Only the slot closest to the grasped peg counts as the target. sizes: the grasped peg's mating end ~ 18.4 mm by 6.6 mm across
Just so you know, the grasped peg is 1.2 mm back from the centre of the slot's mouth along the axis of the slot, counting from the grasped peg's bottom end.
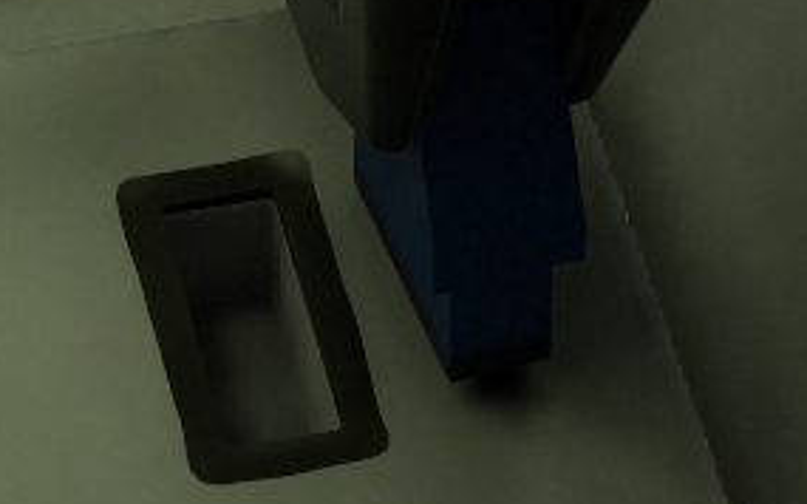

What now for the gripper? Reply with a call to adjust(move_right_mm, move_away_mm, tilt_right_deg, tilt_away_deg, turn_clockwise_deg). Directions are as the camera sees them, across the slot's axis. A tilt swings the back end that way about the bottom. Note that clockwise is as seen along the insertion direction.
adjust(-12.2, -3.7, 3, -5, 5)
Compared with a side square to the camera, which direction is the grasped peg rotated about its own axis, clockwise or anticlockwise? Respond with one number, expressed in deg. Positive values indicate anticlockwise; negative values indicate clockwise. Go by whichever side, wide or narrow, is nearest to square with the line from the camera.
19.7
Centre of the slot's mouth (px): (251, 315)
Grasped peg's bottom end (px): (450, 267)
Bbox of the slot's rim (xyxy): [159, 186, 346, 449]
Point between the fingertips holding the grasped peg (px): (466, 95)
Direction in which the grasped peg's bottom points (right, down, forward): [0.03, 0.64, 0.77]
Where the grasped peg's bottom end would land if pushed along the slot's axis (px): (449, 279)
